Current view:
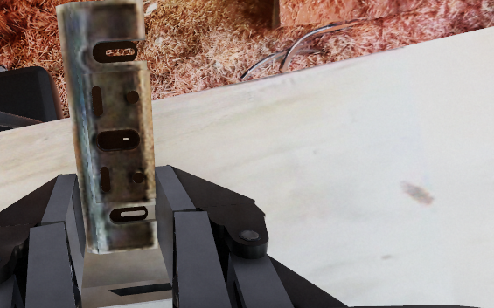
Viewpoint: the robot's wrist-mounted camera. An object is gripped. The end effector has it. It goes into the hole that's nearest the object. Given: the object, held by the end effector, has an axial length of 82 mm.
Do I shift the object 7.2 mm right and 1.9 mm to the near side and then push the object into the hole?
Yes. It's already straight, so go ahead.
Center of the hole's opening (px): (145, 289)
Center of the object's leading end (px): (122, 250)
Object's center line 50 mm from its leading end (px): (110, 111)
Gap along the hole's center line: 16.6 mm
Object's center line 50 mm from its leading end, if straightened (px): (108, 112)
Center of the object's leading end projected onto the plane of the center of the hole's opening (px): (126, 288)
